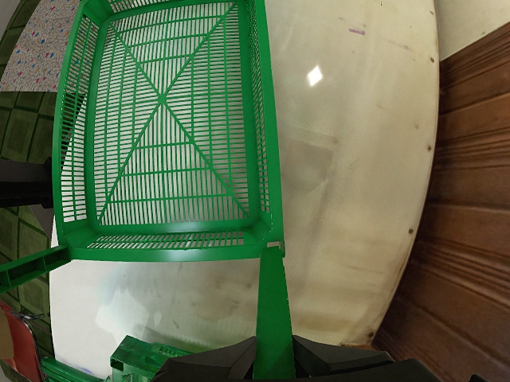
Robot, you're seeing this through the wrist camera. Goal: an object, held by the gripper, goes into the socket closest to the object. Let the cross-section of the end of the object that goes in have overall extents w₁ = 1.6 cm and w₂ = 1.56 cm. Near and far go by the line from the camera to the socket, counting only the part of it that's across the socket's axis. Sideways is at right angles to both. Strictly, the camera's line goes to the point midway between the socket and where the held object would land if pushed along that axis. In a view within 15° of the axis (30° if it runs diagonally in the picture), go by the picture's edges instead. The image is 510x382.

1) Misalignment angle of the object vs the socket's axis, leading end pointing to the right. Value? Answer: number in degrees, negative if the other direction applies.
11
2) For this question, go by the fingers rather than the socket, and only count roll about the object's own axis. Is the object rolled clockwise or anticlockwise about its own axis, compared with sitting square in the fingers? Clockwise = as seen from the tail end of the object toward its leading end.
Anticlockwise
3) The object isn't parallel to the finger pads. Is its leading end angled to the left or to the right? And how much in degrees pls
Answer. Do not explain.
0 degrees
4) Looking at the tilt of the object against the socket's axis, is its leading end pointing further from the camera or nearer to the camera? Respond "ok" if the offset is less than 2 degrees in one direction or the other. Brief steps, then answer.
Leading end at [271, 254]
50 mm back along its center line: [273, 284]
If it were straight, that would be at [280, 272]
The difference has a component of 8.0 px further from the camera
At about 1.23 px/mm, that's 8.0 / 1.23 = 6.5 mm
Its tail end leans asin(6.5 / 50) = 7° that way, so its leading end points nearer to the camera
=> Nearer
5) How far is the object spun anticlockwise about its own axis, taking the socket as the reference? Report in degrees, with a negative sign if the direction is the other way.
7
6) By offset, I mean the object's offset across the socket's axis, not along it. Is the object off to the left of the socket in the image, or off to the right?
It's off to the left.
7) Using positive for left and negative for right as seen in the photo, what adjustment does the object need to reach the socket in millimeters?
-5.0 mm
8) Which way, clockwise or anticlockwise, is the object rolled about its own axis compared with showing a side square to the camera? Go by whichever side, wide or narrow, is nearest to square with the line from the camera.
Anticlockwise
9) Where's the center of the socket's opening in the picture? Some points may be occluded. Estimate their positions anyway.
[275, 249]
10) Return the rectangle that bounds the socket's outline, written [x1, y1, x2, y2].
[266, 241, 284, 258]
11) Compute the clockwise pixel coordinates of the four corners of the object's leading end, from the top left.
[262, 248], [278, 245], [281, 259], [265, 262]
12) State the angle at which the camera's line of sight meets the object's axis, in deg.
28 degrees
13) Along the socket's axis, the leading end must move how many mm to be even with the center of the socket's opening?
Can't tell exactly from this far: about 0 to 21 mm. A closer look would help.
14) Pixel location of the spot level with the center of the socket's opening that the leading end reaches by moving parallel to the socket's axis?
[270, 250]
